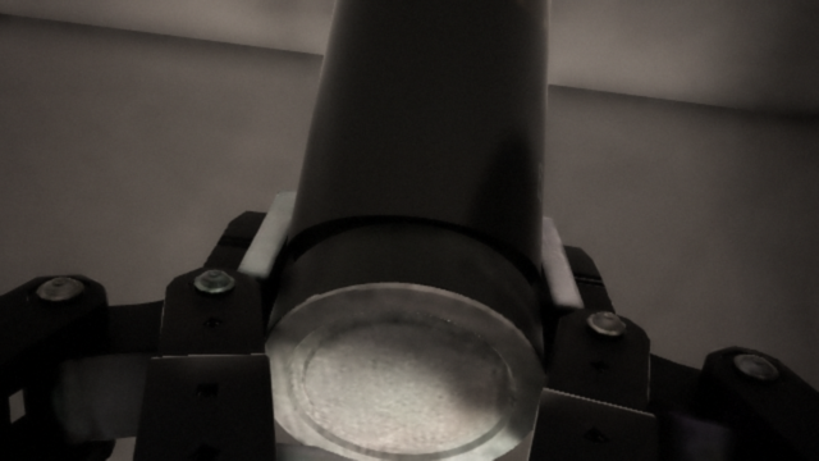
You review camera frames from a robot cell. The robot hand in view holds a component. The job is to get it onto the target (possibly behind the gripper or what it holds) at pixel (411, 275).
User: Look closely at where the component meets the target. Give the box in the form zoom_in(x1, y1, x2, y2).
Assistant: zoom_in(170, 21, 610, 461)
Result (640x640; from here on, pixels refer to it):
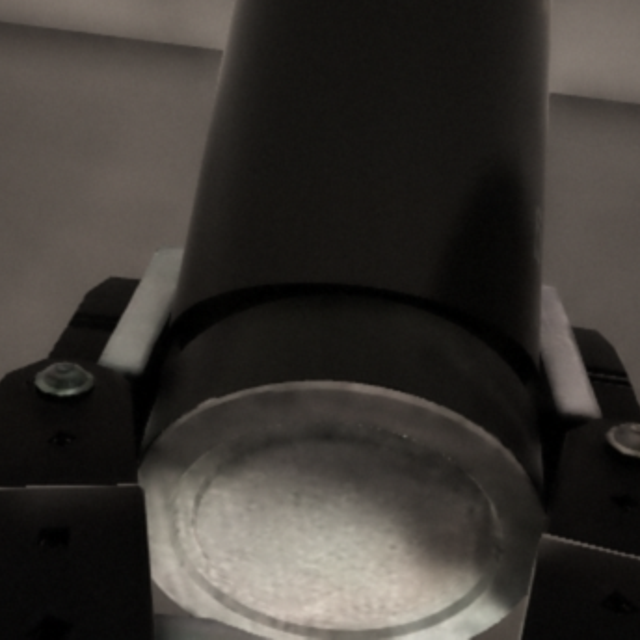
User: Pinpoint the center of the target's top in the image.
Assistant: [350, 371]
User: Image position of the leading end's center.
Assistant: [344, 445]
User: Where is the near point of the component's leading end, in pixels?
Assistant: [362, 294]
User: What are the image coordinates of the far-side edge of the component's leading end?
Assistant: [328, 566]
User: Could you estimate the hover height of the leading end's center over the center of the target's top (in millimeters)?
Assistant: 8.8
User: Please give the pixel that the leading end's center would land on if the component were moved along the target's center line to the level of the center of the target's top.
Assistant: [353, 369]
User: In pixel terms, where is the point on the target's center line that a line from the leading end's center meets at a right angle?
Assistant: [340, 446]
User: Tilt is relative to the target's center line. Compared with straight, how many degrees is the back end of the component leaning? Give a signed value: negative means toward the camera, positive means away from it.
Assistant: -24°
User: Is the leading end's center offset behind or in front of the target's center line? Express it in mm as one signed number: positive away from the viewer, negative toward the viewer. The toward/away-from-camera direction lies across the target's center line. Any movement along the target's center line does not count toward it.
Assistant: -0.5
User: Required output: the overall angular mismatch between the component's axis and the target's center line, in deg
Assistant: 24
